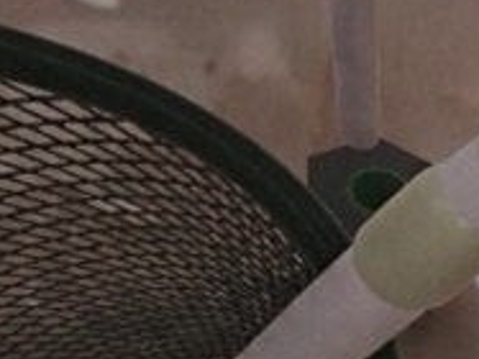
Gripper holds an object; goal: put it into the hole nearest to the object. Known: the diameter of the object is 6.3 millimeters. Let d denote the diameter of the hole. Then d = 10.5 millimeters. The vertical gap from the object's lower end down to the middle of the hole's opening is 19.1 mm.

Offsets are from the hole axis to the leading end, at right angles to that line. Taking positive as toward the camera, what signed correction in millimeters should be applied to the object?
-2.7 mm
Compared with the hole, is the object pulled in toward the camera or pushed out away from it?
Pulled in
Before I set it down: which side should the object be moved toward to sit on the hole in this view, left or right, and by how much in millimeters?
Right, 3.1 millimeters
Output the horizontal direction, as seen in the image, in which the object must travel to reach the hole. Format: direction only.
right
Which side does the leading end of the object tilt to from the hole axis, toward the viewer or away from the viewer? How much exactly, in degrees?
0 degrees
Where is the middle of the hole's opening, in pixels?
[380, 191]
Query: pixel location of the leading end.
[360, 142]
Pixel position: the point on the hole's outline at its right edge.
[408, 194]
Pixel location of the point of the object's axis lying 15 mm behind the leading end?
[357, 82]
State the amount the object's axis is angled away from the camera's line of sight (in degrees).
37
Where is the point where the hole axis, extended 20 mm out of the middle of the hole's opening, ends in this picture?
[380, 129]
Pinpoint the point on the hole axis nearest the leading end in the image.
[380, 132]
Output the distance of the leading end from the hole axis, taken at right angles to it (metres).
0.0041
